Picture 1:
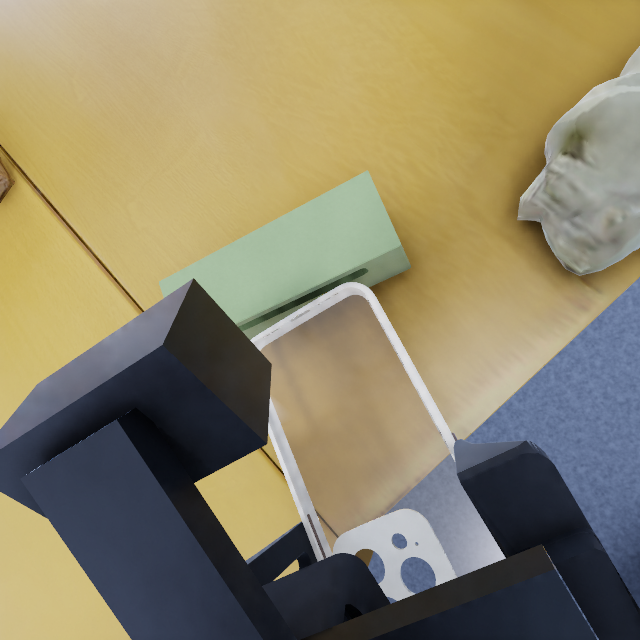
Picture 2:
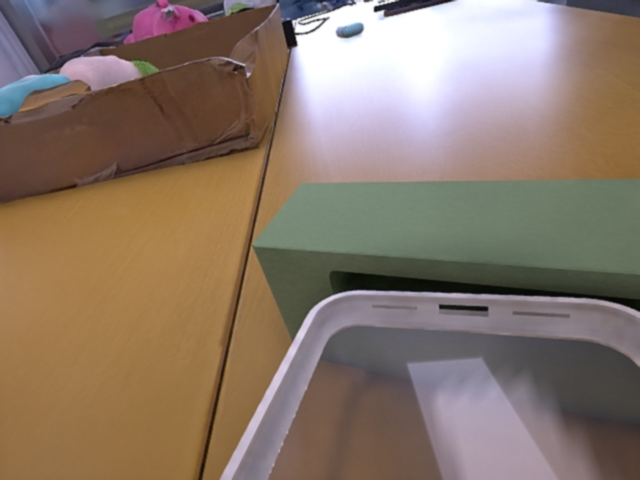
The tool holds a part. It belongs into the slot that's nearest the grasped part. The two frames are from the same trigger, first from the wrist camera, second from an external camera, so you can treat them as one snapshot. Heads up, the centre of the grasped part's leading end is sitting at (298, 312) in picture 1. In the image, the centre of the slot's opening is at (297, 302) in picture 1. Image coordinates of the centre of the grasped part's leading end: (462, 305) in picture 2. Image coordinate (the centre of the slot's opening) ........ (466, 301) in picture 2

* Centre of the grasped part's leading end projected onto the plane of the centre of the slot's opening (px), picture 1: (293, 301)
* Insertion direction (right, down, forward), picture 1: [-0.36, -0.92, 0.17]
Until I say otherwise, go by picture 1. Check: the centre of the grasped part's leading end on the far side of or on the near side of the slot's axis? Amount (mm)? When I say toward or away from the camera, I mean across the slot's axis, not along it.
4.6 mm to the near side
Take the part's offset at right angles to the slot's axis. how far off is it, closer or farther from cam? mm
closer, 4.6 mm
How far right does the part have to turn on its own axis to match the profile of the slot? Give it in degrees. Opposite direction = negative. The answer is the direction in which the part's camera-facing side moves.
0
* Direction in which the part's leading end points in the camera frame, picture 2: [0.30, -0.47, 0.83]
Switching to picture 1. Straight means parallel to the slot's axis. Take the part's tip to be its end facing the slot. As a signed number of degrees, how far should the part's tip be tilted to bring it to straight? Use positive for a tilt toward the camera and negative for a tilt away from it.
+11°
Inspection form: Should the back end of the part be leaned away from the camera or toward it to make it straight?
The back end should be leaned 11° away from the camera.
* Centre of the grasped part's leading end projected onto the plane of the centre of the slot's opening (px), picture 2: (464, 288)
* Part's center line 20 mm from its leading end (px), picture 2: (462, 363)
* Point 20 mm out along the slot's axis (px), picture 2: (457, 364)
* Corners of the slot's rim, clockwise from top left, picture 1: (227, 331), (364, 267), (370, 272), (240, 332)
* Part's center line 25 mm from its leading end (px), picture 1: (318, 355)
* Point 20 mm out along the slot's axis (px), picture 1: (311, 337)
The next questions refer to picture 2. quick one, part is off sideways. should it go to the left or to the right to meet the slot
to the right
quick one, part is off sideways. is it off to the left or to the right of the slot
to the left
